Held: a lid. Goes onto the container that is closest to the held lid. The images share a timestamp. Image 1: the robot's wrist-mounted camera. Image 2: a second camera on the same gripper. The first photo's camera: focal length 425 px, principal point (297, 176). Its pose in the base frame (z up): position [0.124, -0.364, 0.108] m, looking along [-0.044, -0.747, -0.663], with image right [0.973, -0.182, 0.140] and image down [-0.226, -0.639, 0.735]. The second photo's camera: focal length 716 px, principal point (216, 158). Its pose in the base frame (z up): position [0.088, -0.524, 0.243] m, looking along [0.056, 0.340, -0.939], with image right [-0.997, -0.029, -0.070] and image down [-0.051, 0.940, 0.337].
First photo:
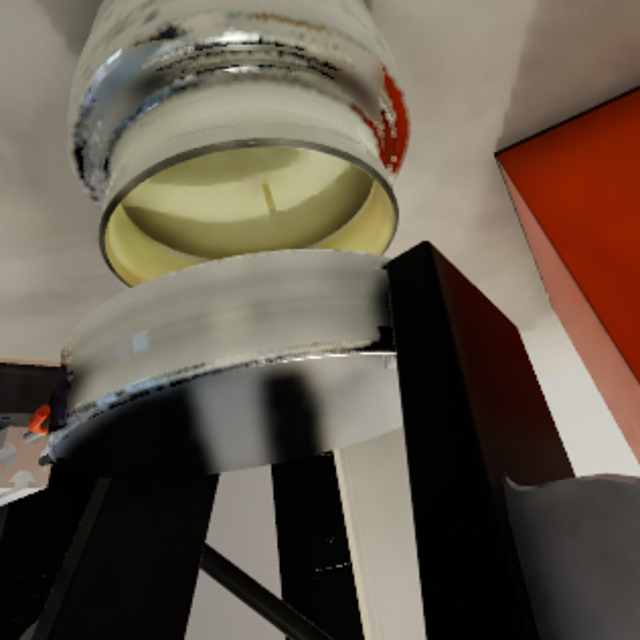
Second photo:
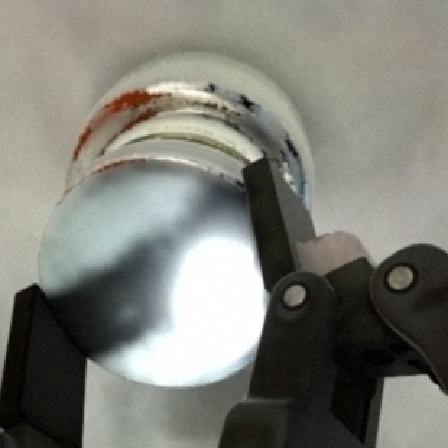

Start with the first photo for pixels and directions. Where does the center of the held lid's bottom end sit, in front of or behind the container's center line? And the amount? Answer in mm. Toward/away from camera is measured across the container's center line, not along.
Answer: 2.4 mm behind
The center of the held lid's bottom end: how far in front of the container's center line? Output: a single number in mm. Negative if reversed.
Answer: -2.4
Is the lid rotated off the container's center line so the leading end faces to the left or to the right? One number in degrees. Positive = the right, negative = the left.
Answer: -2
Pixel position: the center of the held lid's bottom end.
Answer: (264, 347)
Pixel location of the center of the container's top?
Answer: (256, 248)
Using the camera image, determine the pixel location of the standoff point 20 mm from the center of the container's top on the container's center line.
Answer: (265, 348)
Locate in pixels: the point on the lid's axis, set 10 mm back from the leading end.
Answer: (271, 409)
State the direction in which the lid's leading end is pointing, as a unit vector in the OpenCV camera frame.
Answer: [-0.17, -0.73, 0.66]
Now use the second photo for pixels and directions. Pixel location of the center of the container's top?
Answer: (177, 231)
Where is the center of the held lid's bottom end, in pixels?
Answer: (172, 255)
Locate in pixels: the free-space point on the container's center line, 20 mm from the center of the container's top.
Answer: (168, 265)
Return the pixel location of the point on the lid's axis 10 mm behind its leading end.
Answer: (165, 274)
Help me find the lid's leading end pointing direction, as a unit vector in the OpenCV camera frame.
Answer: [0.10, -0.33, 0.94]
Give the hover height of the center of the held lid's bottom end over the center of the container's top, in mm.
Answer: 18.9
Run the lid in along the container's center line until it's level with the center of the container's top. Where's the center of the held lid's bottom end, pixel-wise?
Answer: (180, 224)
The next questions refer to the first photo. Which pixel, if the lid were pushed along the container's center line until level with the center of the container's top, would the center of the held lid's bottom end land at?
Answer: (256, 255)
